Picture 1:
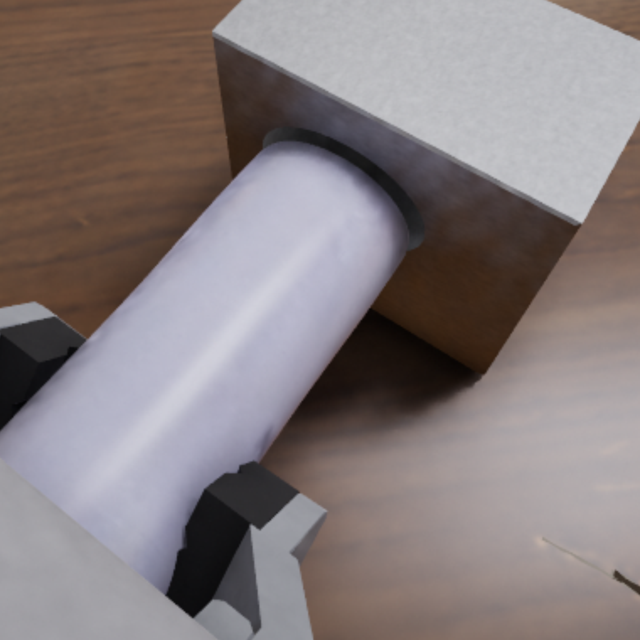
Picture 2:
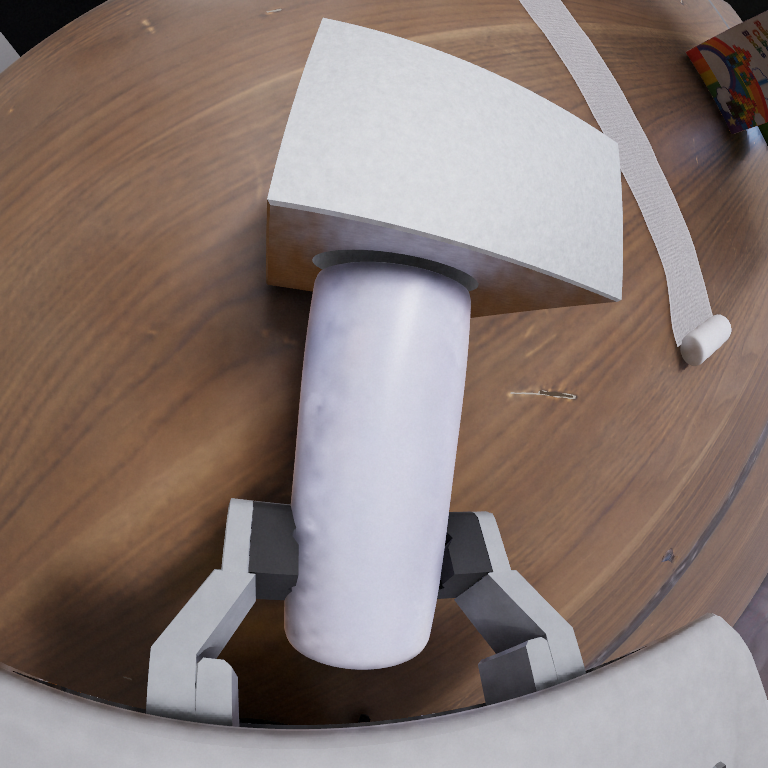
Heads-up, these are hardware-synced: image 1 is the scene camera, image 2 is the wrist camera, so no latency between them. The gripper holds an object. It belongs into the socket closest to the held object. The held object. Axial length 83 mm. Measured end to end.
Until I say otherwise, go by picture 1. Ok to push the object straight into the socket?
Not yet. Swing the object's back end 6° further from the camera, pivoting on its leading end. Then slide it straight in.
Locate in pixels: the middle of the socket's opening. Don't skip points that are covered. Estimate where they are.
(340, 191)
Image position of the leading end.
(333, 201)
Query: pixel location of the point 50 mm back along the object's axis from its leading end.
(170, 402)
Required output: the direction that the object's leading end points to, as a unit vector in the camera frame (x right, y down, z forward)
[0.56, -0.65, 0.52]
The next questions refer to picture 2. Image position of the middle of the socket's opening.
(396, 274)
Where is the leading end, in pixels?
(394, 285)
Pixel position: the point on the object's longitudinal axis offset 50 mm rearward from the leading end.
(370, 511)
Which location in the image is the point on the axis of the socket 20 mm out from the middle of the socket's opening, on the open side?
(383, 362)
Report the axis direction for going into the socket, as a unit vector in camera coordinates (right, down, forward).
[0.14, -0.99, -0.05]
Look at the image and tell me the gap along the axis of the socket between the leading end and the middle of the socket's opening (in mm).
3 mm
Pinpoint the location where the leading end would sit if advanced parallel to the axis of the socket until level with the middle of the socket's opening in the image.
(396, 274)
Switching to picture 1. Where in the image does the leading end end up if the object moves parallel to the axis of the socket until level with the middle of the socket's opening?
(340, 191)
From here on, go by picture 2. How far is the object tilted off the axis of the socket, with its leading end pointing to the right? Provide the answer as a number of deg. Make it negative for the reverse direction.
-2
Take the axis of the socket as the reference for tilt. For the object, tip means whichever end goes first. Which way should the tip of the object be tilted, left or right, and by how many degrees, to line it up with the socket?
Right, 2 degrees
